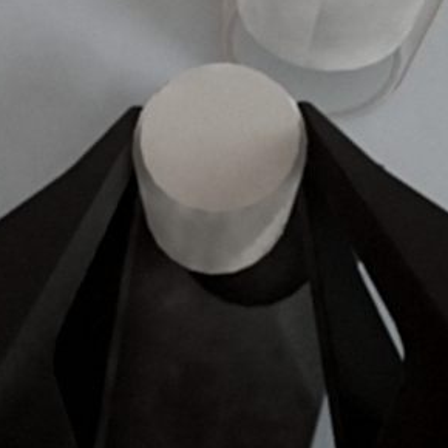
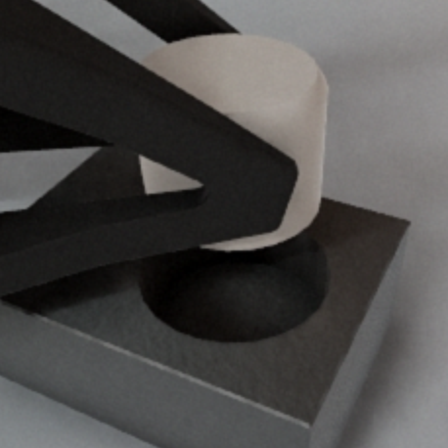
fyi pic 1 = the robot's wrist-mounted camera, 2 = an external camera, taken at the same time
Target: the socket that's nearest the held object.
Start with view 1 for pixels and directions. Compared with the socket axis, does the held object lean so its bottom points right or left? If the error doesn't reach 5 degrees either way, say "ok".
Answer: ok

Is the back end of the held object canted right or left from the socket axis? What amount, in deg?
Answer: Left, 1 degree

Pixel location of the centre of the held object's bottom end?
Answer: (218, 190)

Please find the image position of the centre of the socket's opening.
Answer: (250, 214)

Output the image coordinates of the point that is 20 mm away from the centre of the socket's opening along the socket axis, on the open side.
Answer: (256, 182)

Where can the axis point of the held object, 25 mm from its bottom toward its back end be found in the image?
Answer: (219, 140)

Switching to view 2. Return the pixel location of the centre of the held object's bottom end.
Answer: (234, 195)

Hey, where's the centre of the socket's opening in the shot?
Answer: (234, 270)

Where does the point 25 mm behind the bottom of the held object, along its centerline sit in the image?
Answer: (225, 89)

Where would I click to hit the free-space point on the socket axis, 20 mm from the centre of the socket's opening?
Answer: (227, 199)

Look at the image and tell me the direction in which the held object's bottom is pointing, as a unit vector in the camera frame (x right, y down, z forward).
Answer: [0.01, 0.72, 0.70]

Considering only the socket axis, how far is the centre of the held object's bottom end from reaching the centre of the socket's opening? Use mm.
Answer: 14.0 mm

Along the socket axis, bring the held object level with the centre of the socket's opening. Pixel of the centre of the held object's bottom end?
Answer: (238, 243)

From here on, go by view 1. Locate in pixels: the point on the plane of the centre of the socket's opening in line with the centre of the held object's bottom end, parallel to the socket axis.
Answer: (216, 212)
